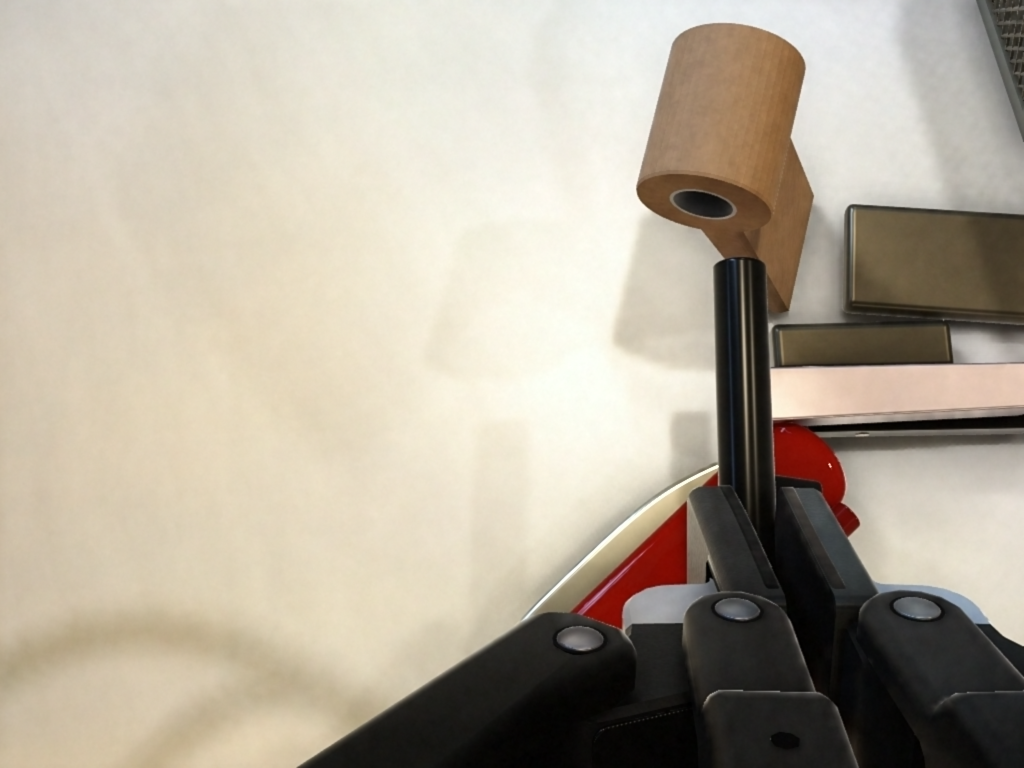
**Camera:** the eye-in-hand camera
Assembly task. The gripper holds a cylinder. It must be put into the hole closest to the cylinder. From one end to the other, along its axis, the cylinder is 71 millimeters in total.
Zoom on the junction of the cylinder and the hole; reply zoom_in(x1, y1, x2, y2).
zoom_in(550, 120, 910, 480)
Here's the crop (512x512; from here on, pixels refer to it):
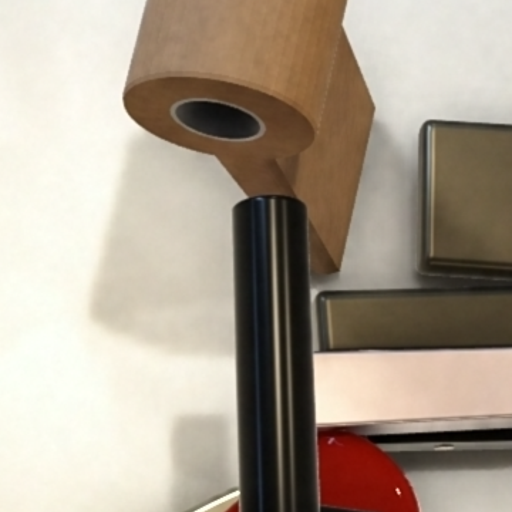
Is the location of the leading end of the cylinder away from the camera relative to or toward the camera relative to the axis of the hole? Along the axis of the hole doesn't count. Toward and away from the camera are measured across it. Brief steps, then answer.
Leading end at (268, 206), hole at (217, 120)
Gap along the axis ≈ 10.6 mm
Pushed straight in, it lands at (288, 122)
Its miss has a component of 11.5 px toward the camera
Scale that way ≈ 3.29 px/mm
Offset = 11.5 / 3.29 = 3.5 mm
Final answer: Toward
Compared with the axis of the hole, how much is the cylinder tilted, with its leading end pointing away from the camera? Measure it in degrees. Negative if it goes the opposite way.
0
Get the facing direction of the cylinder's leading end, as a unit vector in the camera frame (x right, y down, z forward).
[0.02, -0.97, 0.23]
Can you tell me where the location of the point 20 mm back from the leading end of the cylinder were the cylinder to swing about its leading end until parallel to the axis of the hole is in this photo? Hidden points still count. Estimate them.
(231, 370)
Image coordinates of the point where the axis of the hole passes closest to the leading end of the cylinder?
(198, 201)
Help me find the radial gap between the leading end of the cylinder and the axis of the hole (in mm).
8.8
